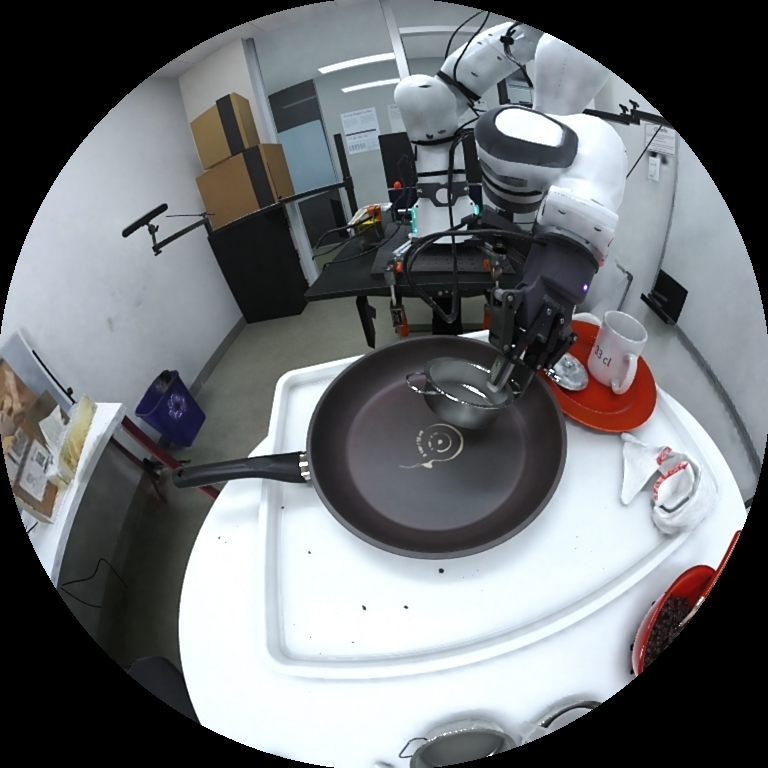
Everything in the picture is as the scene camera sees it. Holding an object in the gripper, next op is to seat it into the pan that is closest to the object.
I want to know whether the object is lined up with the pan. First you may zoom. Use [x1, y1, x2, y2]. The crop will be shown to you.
[280, 250, 720, 690]
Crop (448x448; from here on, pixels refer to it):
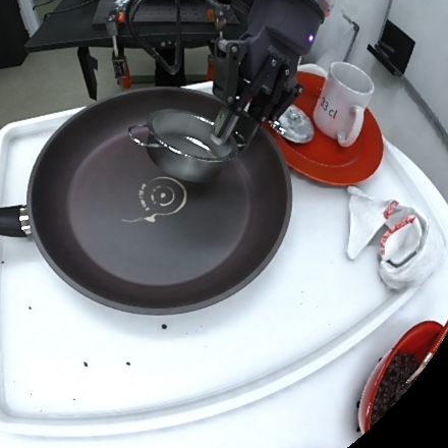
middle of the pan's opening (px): [159, 170]
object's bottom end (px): [183, 157]
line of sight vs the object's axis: 59 degrees
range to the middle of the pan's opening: 30.6 cm
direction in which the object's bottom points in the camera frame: [-0.15, 0.84, 0.52]
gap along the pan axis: 21.5 mm
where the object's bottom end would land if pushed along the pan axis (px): [182, 169]
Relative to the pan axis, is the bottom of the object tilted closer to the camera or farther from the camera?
closer
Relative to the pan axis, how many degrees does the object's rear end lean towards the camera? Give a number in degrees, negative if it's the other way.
-18
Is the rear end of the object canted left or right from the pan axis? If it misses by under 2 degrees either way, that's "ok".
right
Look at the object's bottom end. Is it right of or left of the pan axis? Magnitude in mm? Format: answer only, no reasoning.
right, 26.8 mm
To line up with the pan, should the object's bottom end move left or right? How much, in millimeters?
left, 26.8 mm
